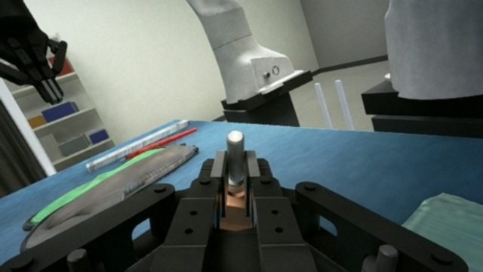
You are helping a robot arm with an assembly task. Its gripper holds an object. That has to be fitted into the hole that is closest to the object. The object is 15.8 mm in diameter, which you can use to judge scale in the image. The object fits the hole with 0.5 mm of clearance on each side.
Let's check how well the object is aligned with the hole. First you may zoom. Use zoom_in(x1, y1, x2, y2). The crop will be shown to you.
zoom_in(180, 100, 300, 220)
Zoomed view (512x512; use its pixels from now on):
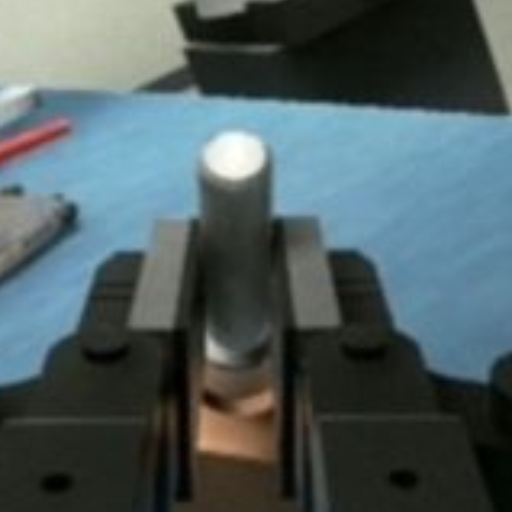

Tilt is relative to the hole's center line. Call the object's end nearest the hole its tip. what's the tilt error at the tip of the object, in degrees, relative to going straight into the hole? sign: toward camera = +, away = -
-12°

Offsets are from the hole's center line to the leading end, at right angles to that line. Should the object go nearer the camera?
No

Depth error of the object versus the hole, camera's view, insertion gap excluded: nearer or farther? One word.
nearer

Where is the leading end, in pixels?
[238, 357]

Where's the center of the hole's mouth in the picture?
[239, 374]

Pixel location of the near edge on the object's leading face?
[239, 402]

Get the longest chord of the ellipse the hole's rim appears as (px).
104 px

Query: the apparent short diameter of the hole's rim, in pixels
79 px

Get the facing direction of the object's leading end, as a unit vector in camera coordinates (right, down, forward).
[0.00, 0.65, 0.76]

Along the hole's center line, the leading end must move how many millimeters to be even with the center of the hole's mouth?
6.1 mm

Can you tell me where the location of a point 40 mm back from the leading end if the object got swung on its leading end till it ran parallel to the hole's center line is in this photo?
[237, 158]

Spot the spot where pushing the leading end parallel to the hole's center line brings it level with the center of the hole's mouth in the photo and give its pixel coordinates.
[239, 383]
